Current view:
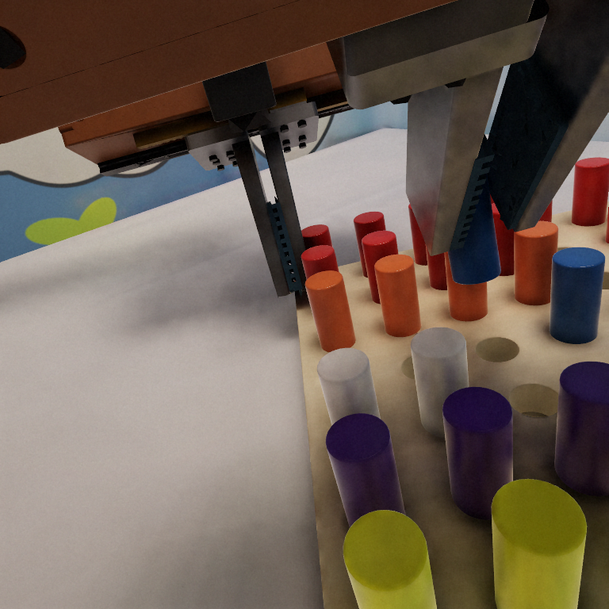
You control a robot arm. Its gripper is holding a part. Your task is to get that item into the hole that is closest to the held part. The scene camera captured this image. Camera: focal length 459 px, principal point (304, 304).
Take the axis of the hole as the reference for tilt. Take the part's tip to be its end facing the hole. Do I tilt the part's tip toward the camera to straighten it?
No.

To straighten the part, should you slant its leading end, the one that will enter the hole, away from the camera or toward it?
away

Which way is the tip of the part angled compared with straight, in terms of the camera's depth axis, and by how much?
Toward the camera, 8°

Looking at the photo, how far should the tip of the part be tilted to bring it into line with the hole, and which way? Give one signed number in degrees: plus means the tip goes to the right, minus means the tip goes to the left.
-6°

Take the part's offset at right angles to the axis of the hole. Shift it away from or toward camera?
Away

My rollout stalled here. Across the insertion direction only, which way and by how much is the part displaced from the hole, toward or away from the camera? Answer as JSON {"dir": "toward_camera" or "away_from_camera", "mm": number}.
{"dir": "toward_camera", "mm": 2.8}

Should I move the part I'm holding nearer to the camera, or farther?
I should move it farther.

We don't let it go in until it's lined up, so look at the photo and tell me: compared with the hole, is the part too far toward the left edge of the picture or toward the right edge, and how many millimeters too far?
Toward the left edge, 5.3 mm
